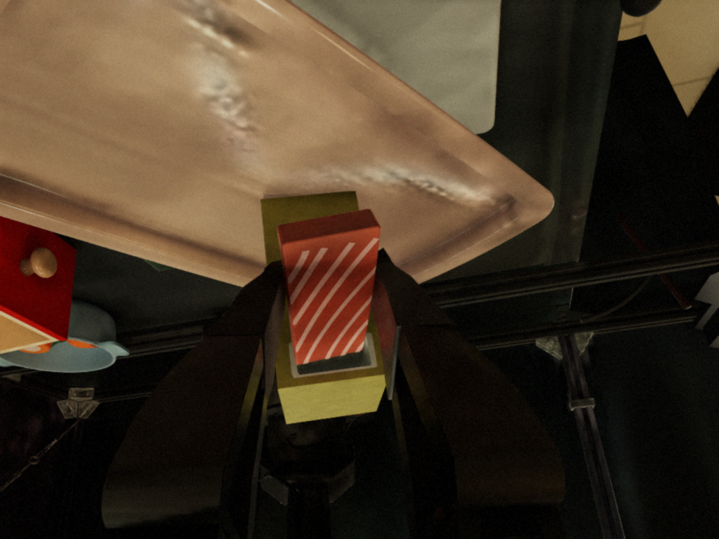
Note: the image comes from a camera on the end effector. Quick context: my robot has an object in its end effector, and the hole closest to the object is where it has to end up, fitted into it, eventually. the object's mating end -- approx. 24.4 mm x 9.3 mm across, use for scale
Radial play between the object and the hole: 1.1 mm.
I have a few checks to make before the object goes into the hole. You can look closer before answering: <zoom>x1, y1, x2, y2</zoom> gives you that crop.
<zoom>230, 220, 430, 420</zoom>
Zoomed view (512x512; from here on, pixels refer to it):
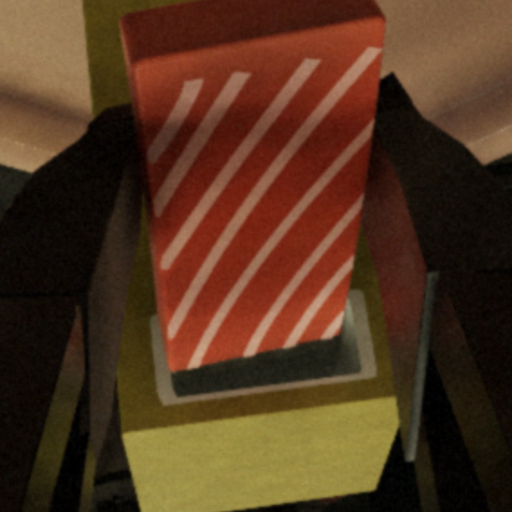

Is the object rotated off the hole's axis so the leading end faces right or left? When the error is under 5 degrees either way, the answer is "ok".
ok

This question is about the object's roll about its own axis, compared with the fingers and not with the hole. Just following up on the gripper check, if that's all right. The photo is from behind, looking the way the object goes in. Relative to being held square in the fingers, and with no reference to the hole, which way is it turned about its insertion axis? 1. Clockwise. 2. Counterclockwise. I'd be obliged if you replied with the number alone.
2

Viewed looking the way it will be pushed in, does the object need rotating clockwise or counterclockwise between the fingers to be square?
clockwise

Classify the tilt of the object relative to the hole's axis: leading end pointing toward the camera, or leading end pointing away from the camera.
Toward

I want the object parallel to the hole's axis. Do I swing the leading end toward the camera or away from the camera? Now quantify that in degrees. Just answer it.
Away, 2 degrees

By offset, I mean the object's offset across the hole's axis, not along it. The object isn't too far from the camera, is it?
Yes, it is.

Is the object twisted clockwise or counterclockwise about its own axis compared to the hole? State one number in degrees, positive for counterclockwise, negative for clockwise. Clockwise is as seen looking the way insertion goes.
+6

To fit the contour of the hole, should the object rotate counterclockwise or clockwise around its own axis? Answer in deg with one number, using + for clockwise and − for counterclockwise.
+6
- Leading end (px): (249,327)
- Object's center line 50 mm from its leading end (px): (250,157)
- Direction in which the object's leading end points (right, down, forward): [-0.05, 0.50, 0.87]
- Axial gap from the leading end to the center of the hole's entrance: 3.1 mm
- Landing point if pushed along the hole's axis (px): (249,335)
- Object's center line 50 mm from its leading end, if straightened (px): (253,173)
